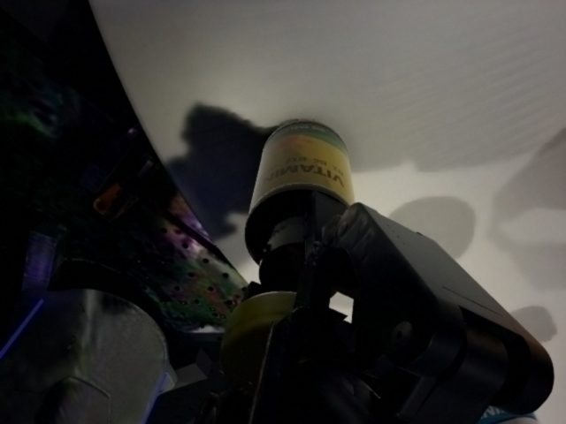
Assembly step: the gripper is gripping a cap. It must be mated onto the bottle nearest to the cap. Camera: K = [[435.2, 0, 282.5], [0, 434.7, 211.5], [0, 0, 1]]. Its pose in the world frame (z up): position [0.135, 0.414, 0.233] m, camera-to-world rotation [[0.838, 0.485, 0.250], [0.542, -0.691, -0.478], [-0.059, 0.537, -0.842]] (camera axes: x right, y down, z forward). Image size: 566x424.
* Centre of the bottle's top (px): (300, 276)
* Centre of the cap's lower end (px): (283, 334)
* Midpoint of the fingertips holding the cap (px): (298, 250)
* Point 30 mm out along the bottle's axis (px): (298, 337)
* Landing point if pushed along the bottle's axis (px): (287, 284)
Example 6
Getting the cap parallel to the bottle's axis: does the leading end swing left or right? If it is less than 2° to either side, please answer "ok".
ok
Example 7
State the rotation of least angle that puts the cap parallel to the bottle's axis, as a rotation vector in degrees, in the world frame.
[0, -1, 0]
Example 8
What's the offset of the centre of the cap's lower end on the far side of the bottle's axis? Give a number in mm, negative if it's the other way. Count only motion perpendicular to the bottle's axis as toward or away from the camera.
4.8
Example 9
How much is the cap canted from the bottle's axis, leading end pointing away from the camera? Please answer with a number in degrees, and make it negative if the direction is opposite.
0
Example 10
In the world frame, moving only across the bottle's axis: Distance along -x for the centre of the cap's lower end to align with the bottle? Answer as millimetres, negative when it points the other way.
-1.7
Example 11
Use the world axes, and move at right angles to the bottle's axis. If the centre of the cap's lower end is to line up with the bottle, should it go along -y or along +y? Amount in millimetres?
+y, 6.6 mm
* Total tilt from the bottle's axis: 1°
